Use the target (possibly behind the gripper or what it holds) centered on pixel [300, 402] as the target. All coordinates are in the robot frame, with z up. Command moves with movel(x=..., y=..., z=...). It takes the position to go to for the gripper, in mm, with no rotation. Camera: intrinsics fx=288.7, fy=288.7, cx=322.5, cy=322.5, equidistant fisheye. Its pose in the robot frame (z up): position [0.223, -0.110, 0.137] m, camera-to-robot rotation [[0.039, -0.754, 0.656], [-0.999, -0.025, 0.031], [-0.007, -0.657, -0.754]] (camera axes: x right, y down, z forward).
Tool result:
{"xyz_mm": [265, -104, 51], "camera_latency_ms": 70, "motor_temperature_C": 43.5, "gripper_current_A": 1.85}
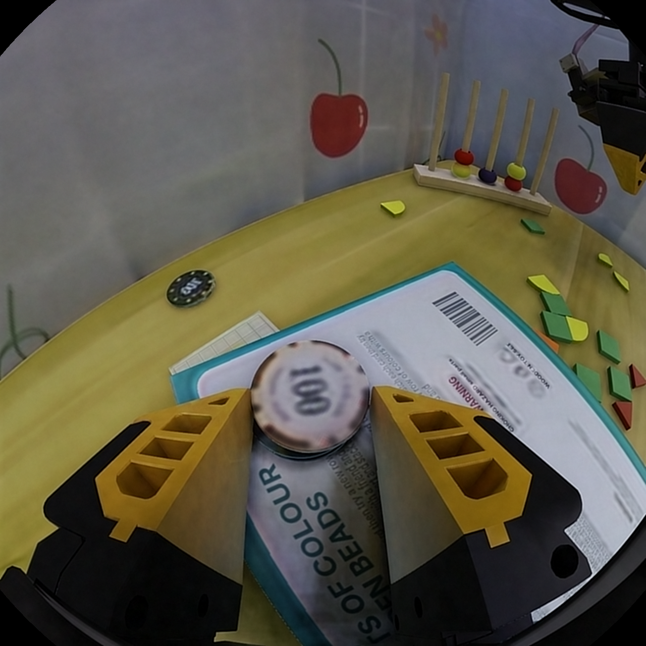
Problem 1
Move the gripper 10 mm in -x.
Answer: movel(x=255, y=-104, z=51)
